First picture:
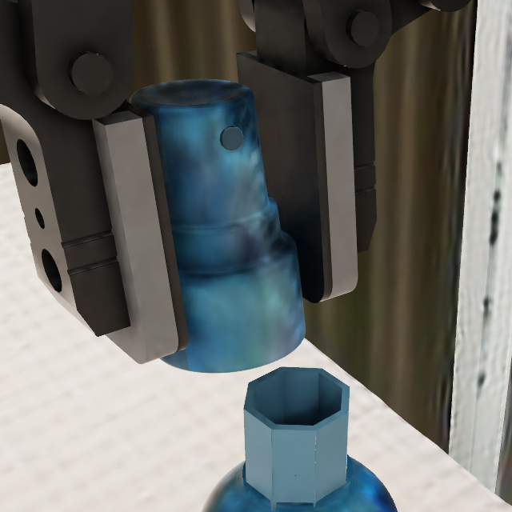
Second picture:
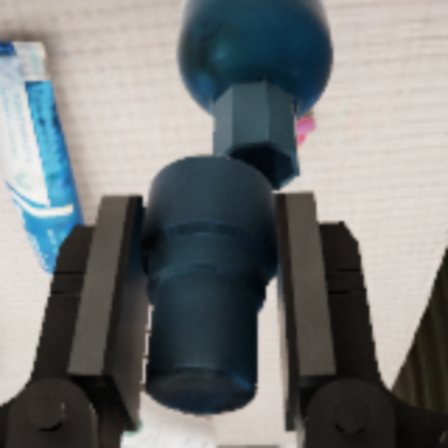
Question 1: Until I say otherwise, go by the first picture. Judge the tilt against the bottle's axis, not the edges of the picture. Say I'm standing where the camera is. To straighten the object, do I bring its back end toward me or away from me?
Toward
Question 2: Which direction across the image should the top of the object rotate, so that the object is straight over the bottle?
Right
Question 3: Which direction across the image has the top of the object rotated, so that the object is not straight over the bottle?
Left
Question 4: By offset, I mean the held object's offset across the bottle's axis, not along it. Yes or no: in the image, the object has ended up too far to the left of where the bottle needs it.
Yes
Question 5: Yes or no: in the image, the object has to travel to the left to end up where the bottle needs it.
No
